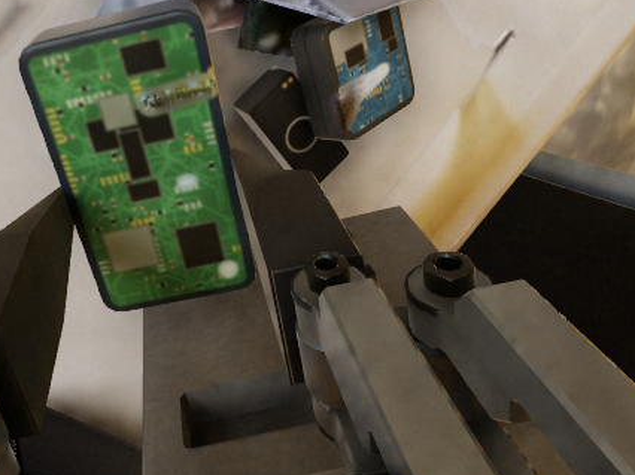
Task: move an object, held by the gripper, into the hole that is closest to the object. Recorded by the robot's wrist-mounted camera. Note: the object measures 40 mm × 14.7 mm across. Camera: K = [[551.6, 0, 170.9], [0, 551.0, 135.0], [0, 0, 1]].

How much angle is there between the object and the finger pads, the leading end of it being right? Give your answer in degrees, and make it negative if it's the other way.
0
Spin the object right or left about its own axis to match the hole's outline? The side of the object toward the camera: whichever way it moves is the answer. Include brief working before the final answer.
Across its leading end, its midline runs from (115, 297) to (250, 271)
Matched to the hole, that would run from (114, 299) to (249, 269)
So it's rolled about 2° left
So: Right
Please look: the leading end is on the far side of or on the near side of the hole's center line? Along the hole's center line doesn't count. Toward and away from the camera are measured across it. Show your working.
Leading end at (181, 284), hole at (265, 402)
Gap along the axis ≈ 21.1 mm
Pushed straight in, it lands at (199, 343)
Its miss has a component of 72.9 px to the far side
Scale that way ≈ 3.06 px/mm
Offset = 72.9 / 3.06 = 23.8 mm
So: Far side
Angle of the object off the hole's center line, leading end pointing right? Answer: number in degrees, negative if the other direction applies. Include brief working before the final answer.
Leading end at (181, 284)
50 mm back along its center line: (133, 112)
If it were straight, that would be at (132, 113)
The difference has a component of 1.0 px right
At about 4.37 px/mm, that's 1.0 / 4.37 = 0.2 mm
Its rear end leans asin(0.2 / 50) = 0° that way
So: 0
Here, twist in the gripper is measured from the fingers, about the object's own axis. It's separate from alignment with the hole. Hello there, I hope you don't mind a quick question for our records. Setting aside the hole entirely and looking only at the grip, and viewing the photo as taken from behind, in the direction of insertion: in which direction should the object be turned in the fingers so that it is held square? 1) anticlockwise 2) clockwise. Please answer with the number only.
1
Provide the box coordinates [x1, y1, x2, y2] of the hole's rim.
[179, 358, 362, 450]
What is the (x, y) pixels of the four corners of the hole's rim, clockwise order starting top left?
(179, 393), (339, 358), (362, 412), (183, 450)
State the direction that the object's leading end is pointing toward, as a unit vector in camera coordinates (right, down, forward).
[0.23, 0.89, 0.39]
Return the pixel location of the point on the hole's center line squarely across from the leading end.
(249, 335)
